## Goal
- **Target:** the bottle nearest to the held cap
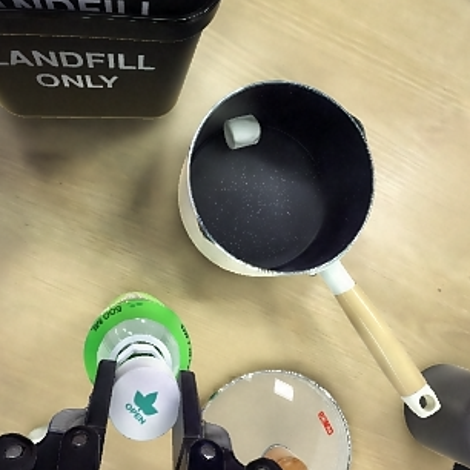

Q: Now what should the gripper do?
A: Shift the held cap 5.6 mm toward the top of the picture. Then push it straight on.
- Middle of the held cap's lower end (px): (143, 389)
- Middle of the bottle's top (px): (141, 375)
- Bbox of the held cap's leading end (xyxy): [110, 355, 176, 422]
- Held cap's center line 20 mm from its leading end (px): (144, 403)
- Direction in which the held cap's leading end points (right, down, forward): [-0.13, 0.02, 0.99]
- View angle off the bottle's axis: 14°
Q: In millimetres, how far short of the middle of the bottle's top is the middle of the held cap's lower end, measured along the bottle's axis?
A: Can't tell exactly when looking along the axis: roughly 0 to 15 mm. A side view would settle it.
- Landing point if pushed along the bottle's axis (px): (143, 387)
